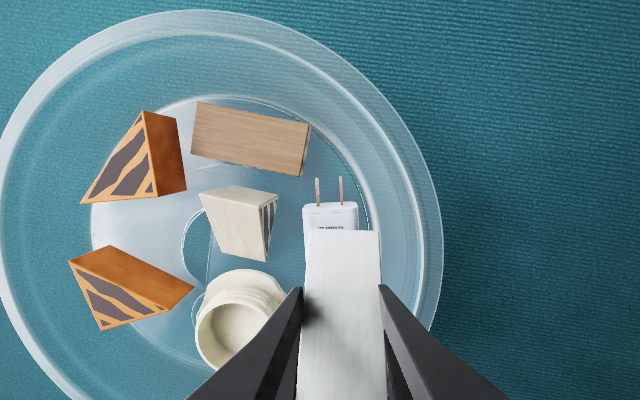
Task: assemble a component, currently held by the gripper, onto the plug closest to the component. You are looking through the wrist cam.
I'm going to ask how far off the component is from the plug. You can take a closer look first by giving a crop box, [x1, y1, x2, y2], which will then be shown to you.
[200, 120, 450, 370]
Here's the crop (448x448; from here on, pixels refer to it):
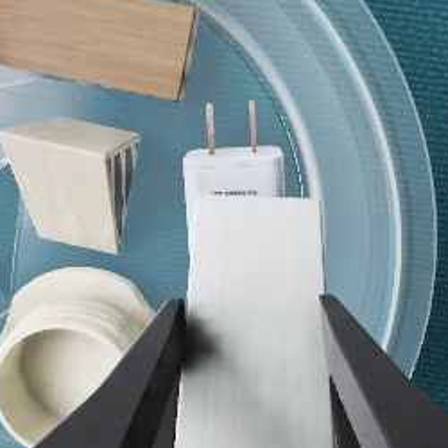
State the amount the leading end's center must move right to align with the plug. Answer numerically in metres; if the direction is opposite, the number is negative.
-0.005
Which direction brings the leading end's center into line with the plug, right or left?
left
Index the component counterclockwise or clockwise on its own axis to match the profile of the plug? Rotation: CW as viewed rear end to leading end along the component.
counterclockwise
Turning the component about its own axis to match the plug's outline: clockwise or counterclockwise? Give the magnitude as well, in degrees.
counterclockwise, 5°
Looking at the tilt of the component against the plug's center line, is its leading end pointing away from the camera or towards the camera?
towards
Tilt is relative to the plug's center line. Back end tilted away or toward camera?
away
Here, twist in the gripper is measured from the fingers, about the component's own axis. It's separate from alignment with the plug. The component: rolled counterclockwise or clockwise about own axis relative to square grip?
clockwise
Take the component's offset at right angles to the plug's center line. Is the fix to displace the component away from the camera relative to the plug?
No
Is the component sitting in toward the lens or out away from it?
out
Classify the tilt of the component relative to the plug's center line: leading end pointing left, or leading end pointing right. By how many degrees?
0°
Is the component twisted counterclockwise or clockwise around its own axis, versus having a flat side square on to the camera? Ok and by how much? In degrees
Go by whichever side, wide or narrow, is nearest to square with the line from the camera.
clockwise, 5°
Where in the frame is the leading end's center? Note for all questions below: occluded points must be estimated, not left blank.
(253, 280)
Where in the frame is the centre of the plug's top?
(236, 231)
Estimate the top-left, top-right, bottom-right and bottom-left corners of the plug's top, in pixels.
(185, 160), (278, 155), (284, 301), (196, 304)
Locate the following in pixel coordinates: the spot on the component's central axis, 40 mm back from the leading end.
(259, 404)
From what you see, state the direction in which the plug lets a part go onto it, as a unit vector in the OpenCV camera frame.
[0.06, -0.15, 0.99]
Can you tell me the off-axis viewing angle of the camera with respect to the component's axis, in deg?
28°
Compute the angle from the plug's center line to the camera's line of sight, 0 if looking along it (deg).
19°
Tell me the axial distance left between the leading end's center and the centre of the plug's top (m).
0.029 m
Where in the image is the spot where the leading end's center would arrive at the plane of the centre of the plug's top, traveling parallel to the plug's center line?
(252, 239)
